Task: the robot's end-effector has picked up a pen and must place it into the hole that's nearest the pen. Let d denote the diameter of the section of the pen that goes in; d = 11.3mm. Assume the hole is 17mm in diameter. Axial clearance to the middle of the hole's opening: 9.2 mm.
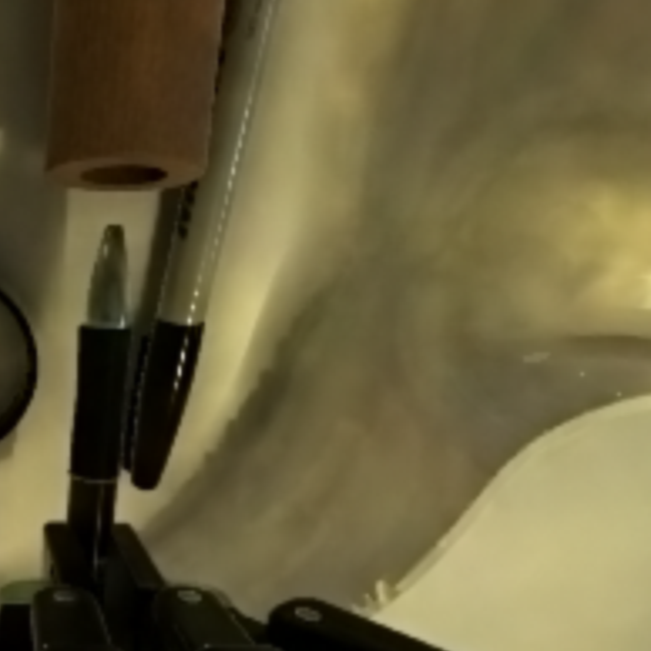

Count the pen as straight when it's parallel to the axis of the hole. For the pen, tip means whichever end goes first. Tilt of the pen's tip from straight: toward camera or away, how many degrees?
Toward, 8°
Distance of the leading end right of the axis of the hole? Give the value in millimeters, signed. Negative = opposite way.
-0.9
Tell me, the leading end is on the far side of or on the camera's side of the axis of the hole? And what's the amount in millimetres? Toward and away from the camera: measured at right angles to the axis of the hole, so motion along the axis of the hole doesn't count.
Can't tell exactly from this view: probably between 9.0 mm to the camera's side and 4.0 mm to the far side. A closer look or another angle would help.
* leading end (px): [114, 224]
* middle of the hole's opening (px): [123, 175]
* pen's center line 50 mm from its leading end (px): [95, 468]
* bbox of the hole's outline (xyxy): [79, 165, 168, 185]
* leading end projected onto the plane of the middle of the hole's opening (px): [118, 173]
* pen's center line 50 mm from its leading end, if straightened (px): [94, 475]
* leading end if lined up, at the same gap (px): [118, 226]
